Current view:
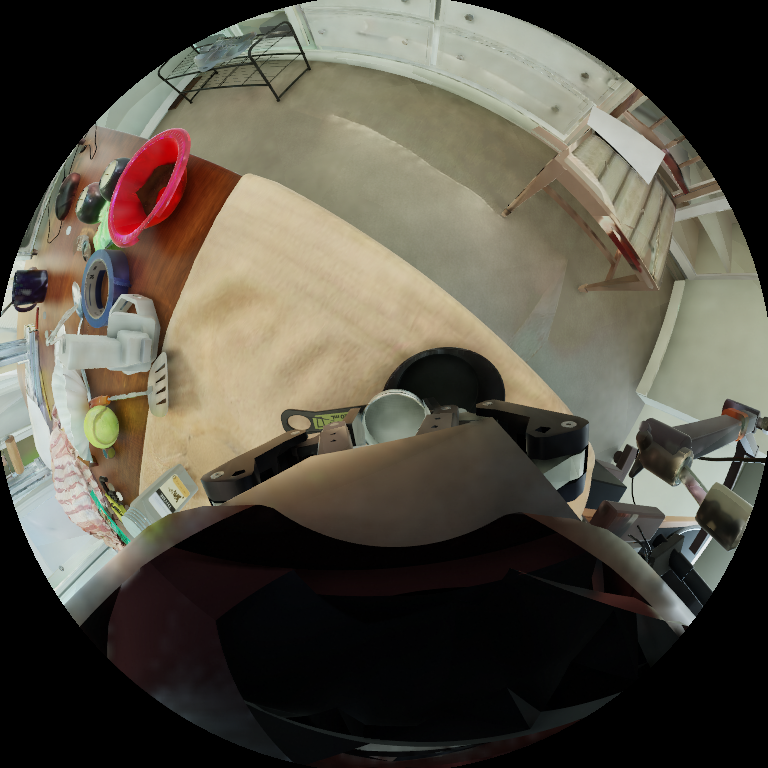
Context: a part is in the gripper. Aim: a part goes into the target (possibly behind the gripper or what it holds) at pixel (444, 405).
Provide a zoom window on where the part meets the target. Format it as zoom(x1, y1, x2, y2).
zoom(230, 210, 600, 580)
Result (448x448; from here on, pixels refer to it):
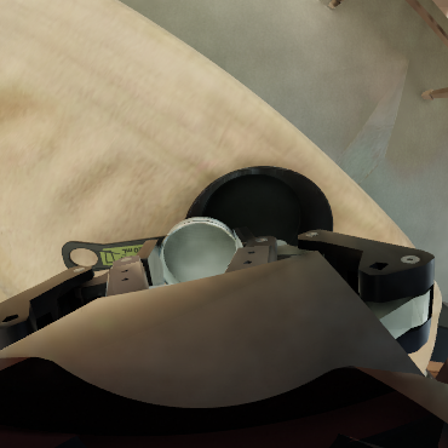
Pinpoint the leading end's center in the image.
(201,253)
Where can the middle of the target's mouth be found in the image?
(259,237)
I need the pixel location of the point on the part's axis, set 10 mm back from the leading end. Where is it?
(200,261)
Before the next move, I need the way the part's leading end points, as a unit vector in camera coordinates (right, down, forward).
[0.06, -0.25, 0.97]
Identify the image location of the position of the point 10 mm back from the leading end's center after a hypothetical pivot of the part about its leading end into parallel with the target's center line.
(200,260)
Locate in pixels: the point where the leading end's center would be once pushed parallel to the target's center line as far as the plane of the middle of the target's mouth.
(201,244)
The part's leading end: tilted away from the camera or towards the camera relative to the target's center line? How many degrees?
1° towards
